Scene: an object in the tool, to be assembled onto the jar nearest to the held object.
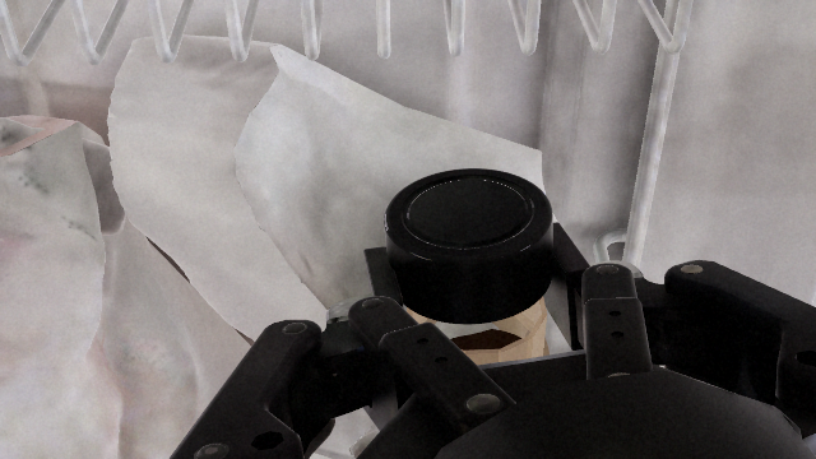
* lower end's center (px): (470, 272)
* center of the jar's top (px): (476, 303)
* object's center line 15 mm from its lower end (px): (468, 226)
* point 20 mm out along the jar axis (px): (479, 245)
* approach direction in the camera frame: [0.01, 0.80, 0.61]
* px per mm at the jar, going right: 3.7
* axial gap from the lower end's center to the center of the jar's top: 5 mm
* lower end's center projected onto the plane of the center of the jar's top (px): (470, 286)
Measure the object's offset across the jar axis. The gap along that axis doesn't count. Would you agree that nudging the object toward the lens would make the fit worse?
No
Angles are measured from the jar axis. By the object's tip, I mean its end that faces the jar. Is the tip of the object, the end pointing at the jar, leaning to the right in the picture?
Yes
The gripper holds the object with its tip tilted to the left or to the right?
The tip is tilted to the right.
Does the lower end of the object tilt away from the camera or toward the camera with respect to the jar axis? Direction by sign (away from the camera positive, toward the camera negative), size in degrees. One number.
-2.6
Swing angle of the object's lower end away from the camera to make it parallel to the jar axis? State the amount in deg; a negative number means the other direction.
2.6
